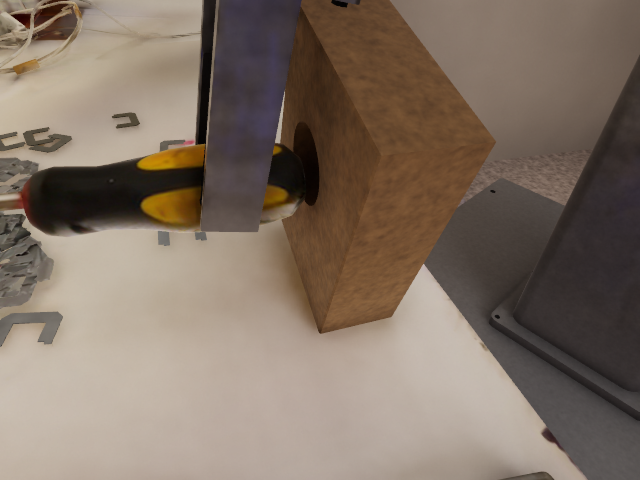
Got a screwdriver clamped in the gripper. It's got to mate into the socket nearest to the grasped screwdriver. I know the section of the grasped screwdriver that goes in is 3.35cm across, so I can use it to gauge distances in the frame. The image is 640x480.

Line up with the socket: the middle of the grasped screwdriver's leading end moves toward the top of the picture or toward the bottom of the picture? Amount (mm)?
5.7 mm up
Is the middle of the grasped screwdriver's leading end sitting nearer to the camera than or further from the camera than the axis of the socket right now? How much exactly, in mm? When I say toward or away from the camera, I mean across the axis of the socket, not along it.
2.1 mm nearer
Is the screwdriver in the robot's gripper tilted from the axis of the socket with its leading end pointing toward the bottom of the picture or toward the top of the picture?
Down
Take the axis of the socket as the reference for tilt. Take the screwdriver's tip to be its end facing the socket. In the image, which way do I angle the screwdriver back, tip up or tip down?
Tip up
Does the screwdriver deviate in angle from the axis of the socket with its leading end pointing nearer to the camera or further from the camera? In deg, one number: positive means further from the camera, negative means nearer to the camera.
-5
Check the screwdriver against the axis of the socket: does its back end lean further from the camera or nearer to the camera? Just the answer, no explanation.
Further
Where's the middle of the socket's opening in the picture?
(305, 164)
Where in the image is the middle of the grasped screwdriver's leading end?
(302, 178)
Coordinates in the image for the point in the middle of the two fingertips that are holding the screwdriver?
(223, 193)
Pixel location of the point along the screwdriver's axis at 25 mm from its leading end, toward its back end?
(240, 185)
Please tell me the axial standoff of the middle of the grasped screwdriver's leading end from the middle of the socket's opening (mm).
2.4
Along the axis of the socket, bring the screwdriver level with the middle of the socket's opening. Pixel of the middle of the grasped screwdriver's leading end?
(308, 178)
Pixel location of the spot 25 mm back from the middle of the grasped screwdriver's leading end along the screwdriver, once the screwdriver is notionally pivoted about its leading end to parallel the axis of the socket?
(241, 186)
